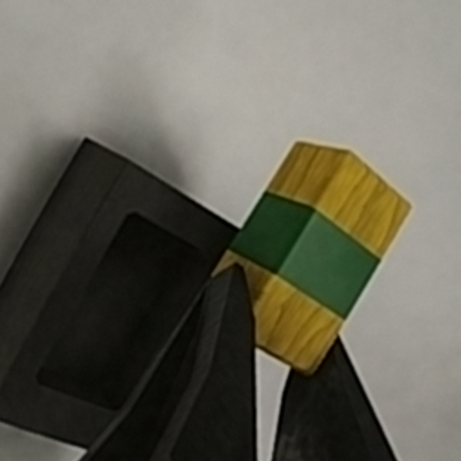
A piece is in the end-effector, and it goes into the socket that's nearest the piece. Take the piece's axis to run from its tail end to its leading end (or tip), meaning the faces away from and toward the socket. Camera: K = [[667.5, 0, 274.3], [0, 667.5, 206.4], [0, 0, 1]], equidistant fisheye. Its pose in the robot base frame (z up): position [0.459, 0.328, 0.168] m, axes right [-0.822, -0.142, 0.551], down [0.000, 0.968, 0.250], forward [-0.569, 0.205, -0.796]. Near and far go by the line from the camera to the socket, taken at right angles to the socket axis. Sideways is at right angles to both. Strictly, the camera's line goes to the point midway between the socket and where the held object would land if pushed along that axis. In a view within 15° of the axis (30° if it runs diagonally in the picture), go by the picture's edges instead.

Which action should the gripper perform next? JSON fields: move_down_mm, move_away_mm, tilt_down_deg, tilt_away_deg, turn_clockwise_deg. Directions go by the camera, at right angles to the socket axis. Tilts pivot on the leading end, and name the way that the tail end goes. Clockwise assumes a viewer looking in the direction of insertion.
{"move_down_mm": 36.4, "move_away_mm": -16.4, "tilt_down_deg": 1, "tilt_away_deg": 6, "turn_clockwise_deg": -3}

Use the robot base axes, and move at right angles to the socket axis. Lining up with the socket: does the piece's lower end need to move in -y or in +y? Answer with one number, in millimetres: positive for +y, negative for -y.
21

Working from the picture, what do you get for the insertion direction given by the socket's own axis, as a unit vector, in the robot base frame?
[0.00, 0.00, -1.00]

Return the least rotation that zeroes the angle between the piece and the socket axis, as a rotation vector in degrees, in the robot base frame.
[-4, -4, 0]

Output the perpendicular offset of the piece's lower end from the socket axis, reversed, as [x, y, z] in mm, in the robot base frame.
[34.1, 20.7, 0.0]

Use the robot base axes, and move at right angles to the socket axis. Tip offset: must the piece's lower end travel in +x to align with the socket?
Yes

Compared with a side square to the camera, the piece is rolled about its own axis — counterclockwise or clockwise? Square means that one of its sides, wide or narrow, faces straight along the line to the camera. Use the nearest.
Clockwise

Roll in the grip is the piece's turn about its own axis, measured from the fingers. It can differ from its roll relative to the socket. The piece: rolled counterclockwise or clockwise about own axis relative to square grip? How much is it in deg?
0 deg

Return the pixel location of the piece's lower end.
[279, 244]

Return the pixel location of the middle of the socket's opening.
[123, 317]

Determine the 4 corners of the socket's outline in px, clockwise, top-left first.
[130, 208], [211, 255], [119, 413], [32, 381]

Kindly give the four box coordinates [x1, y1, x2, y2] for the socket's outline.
[32, 208, 211, 413]

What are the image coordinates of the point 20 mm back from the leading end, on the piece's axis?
[326, 265]

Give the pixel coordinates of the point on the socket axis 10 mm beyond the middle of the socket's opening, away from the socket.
[139, 335]

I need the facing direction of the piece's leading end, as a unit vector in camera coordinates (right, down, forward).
[-0.50, -0.18, 0.85]

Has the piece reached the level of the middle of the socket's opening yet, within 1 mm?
No

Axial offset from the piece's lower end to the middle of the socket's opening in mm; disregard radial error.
11 mm

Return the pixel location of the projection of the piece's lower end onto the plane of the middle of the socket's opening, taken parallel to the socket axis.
[255, 231]

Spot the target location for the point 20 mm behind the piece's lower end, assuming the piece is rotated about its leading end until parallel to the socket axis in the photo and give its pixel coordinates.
[331, 271]
